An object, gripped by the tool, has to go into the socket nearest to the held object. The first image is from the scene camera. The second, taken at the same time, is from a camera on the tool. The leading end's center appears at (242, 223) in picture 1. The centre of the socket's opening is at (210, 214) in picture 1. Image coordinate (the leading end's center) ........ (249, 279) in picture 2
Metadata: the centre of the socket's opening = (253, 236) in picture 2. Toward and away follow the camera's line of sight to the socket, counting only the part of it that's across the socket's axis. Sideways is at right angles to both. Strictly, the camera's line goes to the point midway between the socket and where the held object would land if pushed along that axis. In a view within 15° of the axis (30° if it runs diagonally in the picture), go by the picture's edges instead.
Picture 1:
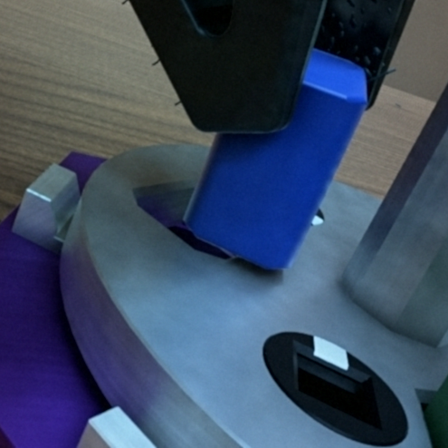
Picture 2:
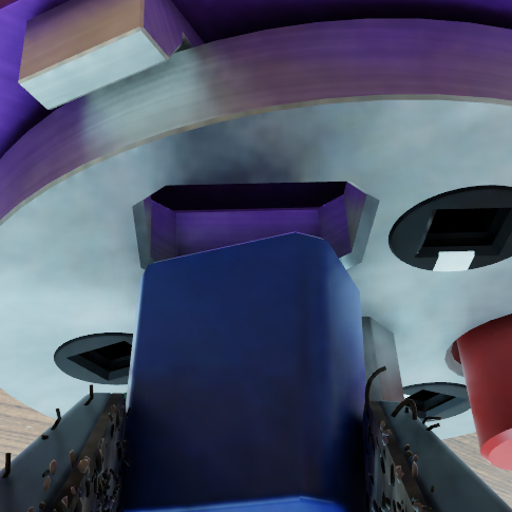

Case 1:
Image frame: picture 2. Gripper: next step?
Tilt the object's rear end 4° right, pivoting on its leading end. Turn it 25° clockwise, as seen from its rear end. Shift the object 0.9 mm right and 6.6 mm closer to the camera. Then slide it straight in.
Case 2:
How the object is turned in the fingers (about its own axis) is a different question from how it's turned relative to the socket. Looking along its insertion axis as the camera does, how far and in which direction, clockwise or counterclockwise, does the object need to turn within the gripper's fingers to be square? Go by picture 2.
It needs to turn 24° clockwise in the fingers.
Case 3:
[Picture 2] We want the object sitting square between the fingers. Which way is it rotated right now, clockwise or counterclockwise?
Right now it's rotated counterclockwise, by 24°.
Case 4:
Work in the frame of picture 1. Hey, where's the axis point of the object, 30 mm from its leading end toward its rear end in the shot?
(306, 73)
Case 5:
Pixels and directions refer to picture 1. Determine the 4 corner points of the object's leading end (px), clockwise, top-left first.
(206, 177), (299, 216), (287, 281), (176, 231)
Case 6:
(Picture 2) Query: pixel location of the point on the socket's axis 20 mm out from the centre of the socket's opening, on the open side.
(263, 384)
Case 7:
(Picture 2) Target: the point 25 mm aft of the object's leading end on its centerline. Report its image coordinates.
(245, 468)
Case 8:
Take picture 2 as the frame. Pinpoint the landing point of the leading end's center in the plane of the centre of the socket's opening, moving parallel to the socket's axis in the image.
(248, 262)
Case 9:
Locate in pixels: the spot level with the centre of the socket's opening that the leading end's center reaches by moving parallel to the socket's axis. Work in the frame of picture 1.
(236, 235)
